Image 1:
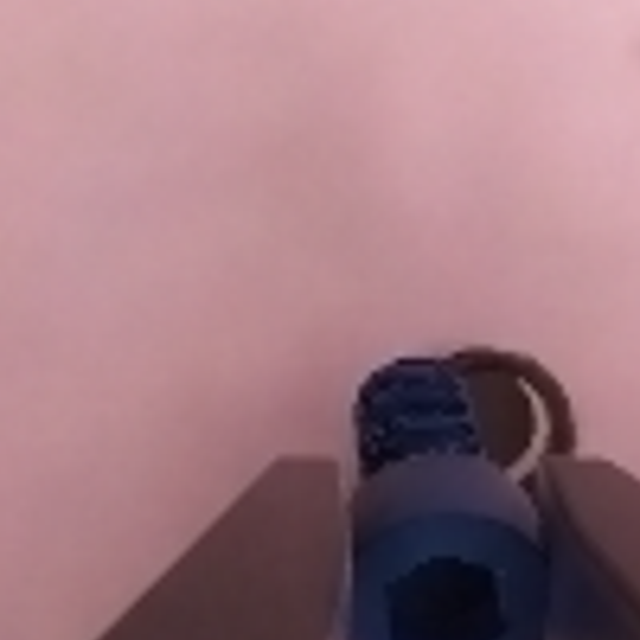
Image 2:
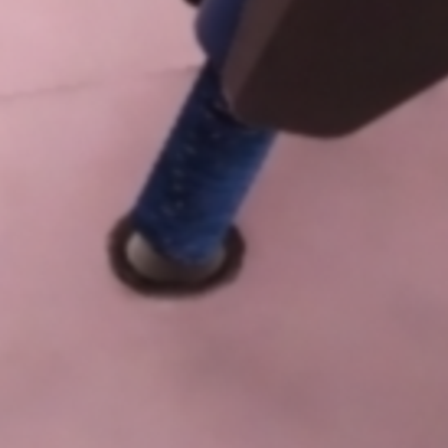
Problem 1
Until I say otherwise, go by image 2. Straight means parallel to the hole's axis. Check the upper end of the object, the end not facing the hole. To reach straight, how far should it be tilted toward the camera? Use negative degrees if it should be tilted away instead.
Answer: 8.5°

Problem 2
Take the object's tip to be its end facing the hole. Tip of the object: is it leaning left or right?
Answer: Left.

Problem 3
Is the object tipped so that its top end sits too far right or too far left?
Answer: right

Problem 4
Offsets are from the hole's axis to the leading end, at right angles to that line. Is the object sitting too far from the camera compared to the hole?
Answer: No
